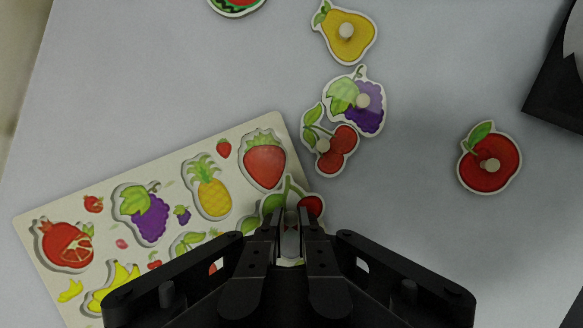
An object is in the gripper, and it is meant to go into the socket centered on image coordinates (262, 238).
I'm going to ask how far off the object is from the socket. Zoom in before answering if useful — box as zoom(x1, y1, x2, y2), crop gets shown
zoom(160, 68, 420, 328)
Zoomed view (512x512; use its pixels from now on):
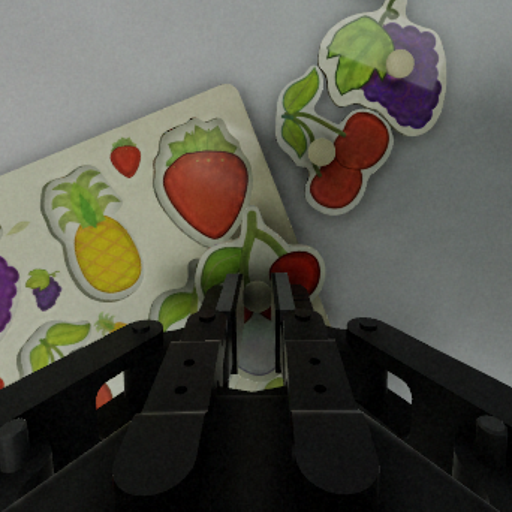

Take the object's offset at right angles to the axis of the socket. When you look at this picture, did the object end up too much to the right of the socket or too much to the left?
right

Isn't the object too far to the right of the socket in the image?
Yes

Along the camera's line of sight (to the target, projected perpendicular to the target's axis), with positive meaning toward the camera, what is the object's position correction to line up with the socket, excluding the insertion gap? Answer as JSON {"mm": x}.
{"mm": -36}

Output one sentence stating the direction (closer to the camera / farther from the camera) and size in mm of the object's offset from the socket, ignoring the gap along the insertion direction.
The object is 36 mm closer to the camera.
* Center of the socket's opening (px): [201, 336]
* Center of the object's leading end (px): [254, 294]
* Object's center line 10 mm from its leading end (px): [253, 302]
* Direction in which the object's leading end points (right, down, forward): [0.01, -0.07, 1.00]
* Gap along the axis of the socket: 22 mm
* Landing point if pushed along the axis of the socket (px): [255, 278]
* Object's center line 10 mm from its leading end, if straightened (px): [253, 302]
